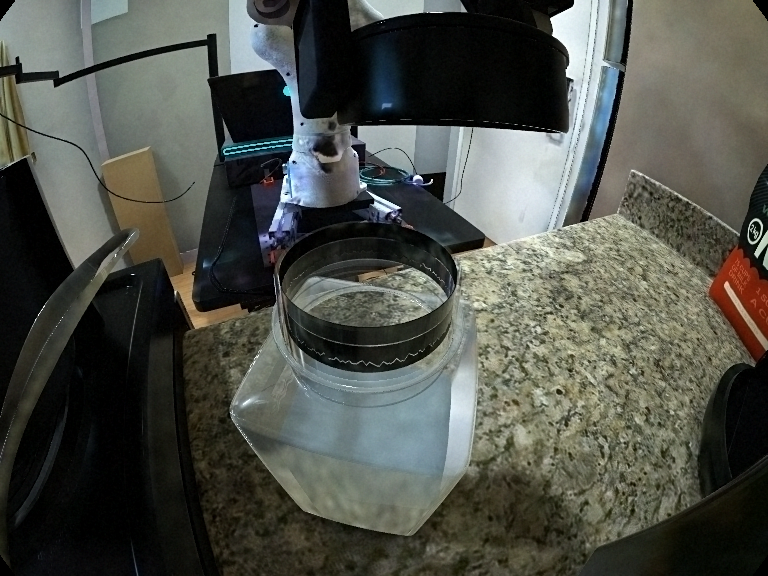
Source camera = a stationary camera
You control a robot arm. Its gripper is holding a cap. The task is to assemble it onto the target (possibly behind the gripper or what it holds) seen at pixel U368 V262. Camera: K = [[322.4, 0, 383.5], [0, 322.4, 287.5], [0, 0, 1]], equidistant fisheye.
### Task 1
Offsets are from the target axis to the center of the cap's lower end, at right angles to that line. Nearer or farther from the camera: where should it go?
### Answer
nearer

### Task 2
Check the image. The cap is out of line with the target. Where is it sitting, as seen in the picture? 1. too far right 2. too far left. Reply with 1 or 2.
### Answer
1

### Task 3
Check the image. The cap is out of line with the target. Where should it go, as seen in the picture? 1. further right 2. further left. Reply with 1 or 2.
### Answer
2

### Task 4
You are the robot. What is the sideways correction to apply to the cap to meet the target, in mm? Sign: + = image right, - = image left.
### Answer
-18 mm

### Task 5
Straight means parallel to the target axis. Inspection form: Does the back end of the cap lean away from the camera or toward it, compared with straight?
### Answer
The back end leans 10.6° away from the camera.

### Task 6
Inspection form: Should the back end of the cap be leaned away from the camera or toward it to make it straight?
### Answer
The back end should be leaned 10.6° toward the camera.

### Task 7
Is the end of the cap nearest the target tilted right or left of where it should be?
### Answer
right

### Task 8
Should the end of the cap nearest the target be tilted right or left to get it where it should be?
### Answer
left
